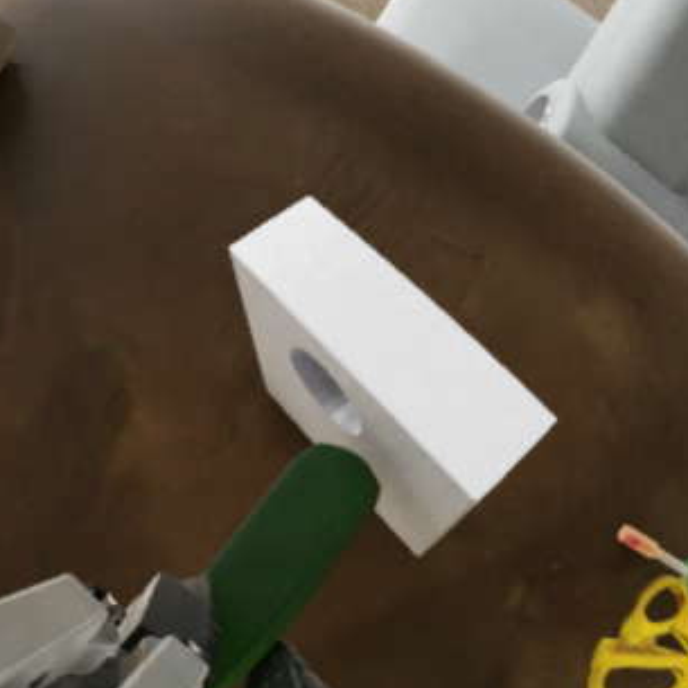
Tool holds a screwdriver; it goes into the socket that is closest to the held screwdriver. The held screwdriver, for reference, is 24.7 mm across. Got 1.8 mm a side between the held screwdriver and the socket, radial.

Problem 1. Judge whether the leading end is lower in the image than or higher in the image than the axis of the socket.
Lower

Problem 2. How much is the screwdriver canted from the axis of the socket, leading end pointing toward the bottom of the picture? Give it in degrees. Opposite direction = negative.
-11

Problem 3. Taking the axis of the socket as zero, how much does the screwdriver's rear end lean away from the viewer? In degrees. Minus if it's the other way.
-11
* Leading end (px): [353, 462]
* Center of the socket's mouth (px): [324, 391]
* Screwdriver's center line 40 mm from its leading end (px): [256, 585]
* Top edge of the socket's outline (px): [289, 348]
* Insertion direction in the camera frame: [0.77, -0.59, 0.25]
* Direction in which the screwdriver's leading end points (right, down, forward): [0.60, -0.67, 0.44]
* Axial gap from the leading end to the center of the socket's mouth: 5.5 mm
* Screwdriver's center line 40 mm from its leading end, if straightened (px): [230, 561]
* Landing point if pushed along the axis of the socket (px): [369, 449]
